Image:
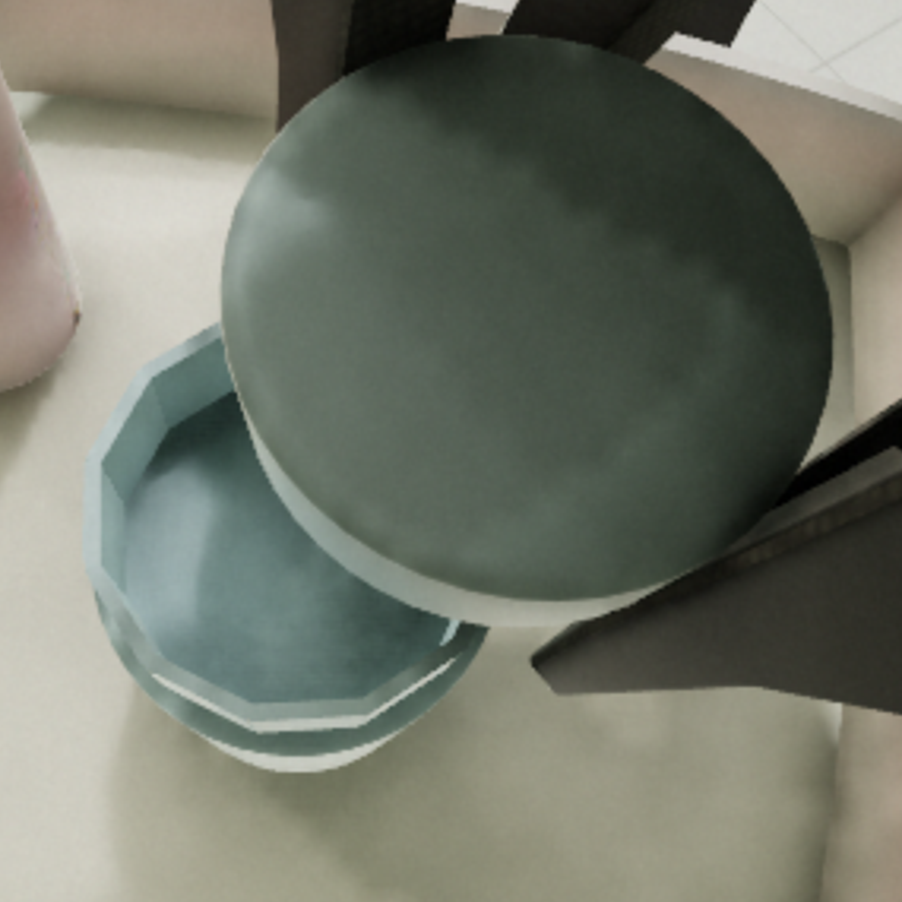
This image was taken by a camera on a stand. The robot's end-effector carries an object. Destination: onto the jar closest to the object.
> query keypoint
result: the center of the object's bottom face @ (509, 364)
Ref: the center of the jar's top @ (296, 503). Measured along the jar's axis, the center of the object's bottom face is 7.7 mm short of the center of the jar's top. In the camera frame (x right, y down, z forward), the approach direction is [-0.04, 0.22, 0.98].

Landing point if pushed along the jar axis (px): (492, 400)
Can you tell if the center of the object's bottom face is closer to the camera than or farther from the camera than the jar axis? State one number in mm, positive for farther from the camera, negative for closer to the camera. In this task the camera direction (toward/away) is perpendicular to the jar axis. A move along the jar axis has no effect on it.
13.4
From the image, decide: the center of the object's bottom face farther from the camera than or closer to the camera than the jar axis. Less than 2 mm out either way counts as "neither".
Farther
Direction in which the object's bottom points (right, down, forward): [0.01, 0.17, 0.99]
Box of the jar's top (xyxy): [82, 307, 512, 722]
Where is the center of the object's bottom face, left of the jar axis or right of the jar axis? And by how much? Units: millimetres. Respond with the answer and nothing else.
13.6 mm right
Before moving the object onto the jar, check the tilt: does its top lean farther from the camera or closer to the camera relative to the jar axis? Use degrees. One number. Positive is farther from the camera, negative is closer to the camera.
-3
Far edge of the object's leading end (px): (557, 151)
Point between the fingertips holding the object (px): (445, 474)
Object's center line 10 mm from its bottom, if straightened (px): (535, 306)
